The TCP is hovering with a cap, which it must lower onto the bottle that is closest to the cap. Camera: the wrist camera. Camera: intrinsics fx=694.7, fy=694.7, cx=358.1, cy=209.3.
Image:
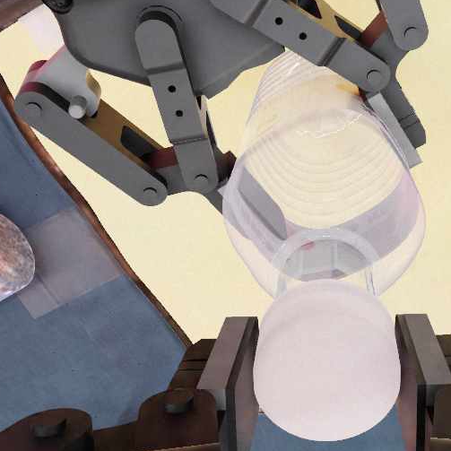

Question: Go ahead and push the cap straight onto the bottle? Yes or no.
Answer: No. Swing the cap's back end 2.6° away from the viewer, pivoting on its leading end. Move the cap 0.0015 m away from the viewer. Then push it straight on.
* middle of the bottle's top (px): [327, 308]
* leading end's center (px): [327, 340]
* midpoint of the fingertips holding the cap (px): [327, 367]
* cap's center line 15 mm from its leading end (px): [327, 377]
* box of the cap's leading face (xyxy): [258, 278, 395, 397]
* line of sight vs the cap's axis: 31.5°
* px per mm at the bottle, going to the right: 3.9
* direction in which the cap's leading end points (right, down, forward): [-0.04, -0.36, 0.93]
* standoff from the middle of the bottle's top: 0.0163 m
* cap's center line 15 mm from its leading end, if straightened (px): [327, 380]
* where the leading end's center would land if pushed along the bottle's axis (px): [326, 303]
